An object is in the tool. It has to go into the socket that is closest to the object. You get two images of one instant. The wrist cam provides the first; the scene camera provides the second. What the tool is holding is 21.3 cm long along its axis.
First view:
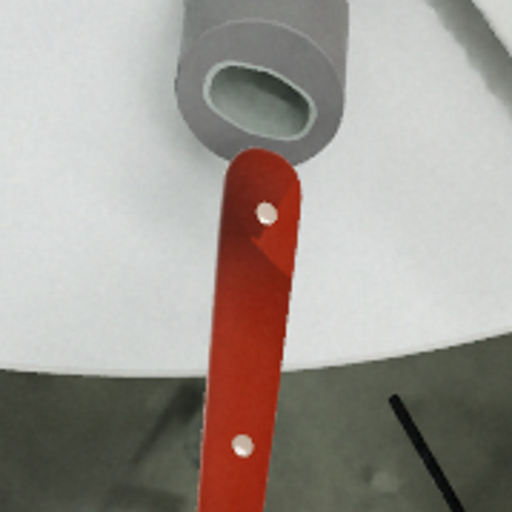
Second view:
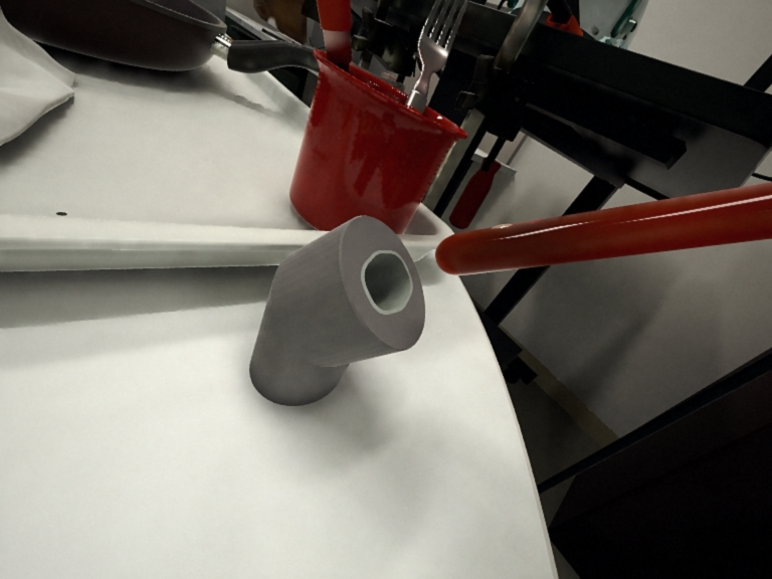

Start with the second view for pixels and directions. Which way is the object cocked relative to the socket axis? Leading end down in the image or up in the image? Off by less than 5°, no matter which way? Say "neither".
up

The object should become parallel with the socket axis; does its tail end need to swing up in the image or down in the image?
up

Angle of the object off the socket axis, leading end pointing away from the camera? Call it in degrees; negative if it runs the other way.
-5

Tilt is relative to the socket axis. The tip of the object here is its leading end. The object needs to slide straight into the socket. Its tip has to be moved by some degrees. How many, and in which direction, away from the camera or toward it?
5 degrees, away from the camera.

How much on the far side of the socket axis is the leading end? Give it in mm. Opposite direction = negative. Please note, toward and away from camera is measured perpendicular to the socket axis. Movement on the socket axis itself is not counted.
+2
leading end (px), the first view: (266, 152)
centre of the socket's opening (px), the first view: (260, 102)
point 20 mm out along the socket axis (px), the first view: (253, 174)
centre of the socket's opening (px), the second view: (390, 280)
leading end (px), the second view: (436, 256)
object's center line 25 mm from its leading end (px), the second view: (547, 240)
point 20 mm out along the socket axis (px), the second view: (457, 253)
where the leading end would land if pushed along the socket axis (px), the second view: (391, 274)
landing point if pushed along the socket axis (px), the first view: (270, 102)

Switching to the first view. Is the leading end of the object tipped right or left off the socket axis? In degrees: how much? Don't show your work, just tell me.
1° right
